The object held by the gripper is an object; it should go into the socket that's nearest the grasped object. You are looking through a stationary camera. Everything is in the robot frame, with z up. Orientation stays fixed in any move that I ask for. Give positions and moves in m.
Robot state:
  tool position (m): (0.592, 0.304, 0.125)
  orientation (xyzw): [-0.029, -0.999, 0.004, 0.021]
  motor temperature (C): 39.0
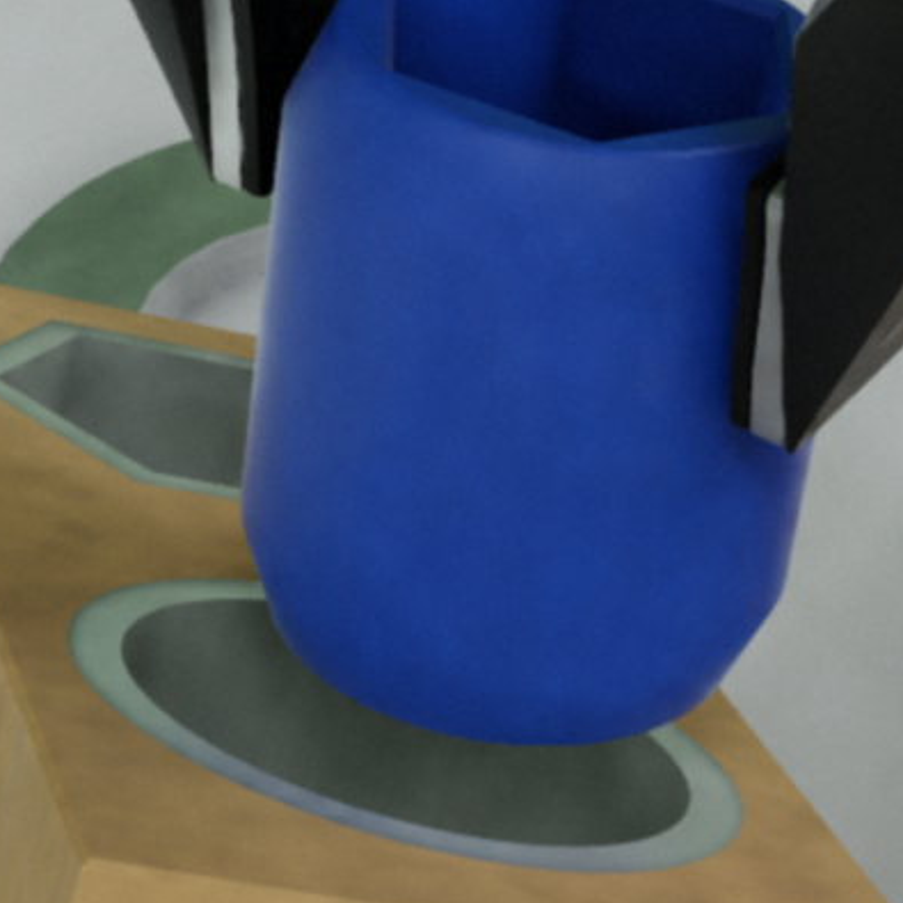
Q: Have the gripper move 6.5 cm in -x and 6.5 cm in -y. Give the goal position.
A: (0.527, 0.239, 0.125)
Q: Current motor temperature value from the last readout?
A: 39.0 C
